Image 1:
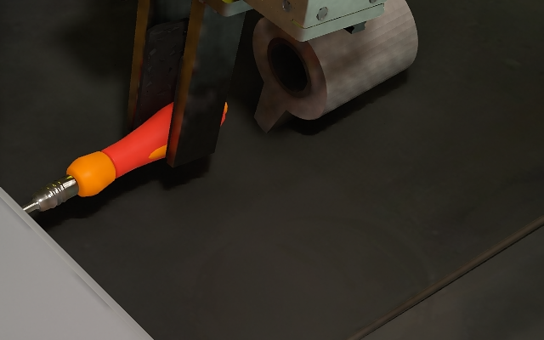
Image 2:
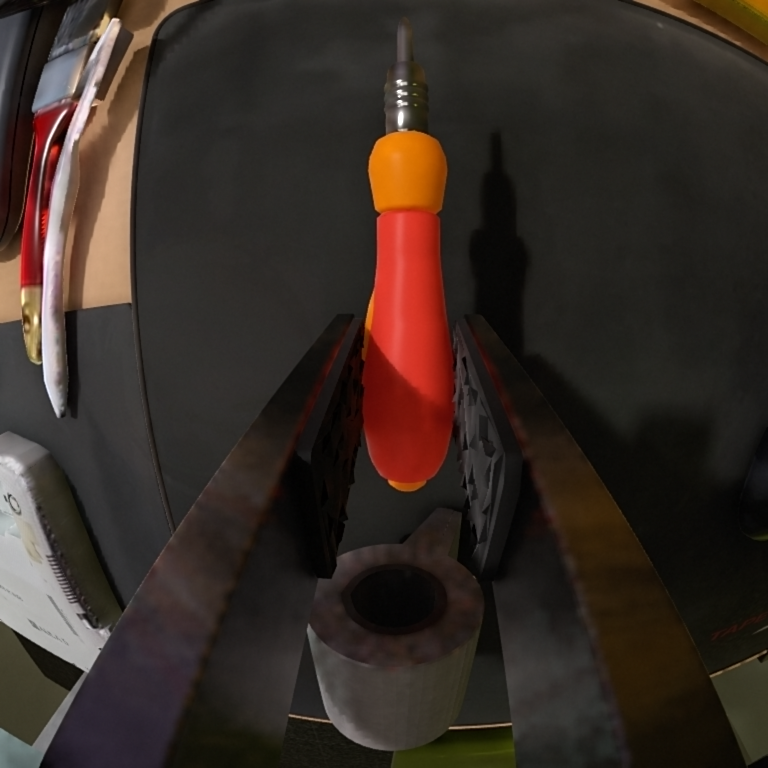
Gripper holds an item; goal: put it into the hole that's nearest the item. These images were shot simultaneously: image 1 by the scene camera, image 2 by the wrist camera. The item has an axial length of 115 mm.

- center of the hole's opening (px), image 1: (289, 68)
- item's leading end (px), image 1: (223, 102)
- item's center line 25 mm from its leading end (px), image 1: (178, 126)
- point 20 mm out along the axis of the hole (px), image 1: (254, 86)
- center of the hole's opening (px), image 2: (393, 596)
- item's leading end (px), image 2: (407, 487)
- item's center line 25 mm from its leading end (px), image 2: (408, 387)
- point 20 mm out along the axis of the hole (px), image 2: (393, 542)
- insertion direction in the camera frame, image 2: [0.01, 0.97, 0.26]
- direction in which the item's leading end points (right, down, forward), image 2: [0.01, 0.97, 0.25]
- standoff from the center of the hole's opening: 35 mm
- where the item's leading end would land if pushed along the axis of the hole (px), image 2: (404, 589)
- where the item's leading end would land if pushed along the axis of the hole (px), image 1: (284, 69)

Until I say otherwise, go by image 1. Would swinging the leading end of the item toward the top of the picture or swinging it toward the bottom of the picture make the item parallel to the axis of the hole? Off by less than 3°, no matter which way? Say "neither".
neither

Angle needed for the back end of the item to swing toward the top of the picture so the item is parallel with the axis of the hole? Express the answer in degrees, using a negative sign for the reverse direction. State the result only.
0

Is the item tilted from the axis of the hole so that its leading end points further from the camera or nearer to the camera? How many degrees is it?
0°

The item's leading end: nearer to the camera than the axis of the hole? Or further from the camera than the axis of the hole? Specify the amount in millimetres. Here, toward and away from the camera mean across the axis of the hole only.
further, 4 mm

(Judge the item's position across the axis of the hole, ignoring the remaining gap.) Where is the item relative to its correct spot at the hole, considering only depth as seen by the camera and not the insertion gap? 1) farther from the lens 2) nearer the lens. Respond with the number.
1

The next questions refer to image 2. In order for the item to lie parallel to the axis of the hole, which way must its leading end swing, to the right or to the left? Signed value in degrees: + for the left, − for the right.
0
